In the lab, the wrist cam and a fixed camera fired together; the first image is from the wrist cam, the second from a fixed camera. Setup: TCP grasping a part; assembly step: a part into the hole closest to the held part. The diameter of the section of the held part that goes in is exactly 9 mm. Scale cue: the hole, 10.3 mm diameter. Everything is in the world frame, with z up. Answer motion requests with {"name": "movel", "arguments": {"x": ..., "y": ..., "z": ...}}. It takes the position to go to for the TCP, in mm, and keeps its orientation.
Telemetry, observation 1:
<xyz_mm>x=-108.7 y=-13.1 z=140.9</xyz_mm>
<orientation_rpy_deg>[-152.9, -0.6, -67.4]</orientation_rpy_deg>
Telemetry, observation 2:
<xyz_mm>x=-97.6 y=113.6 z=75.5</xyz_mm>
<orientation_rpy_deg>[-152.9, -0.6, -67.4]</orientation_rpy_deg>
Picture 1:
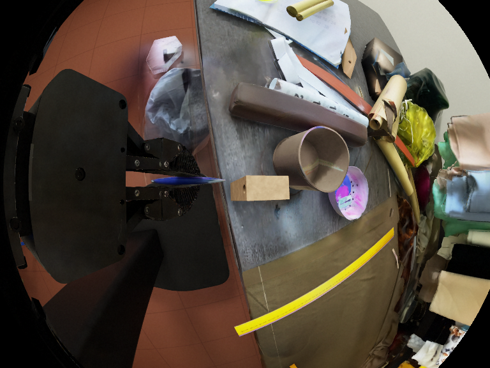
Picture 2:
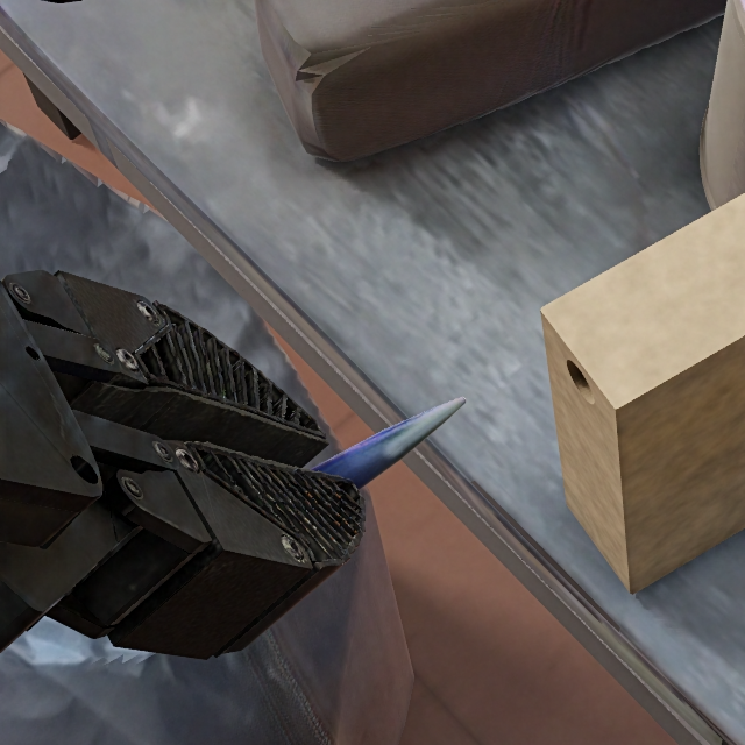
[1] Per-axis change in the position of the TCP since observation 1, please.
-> x=11.1 y=126.7 z=-65.4

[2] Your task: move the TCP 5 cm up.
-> {"name": "movel", "arguments": {"x": -97.6, "y": 113.6, "z": 125.5}}
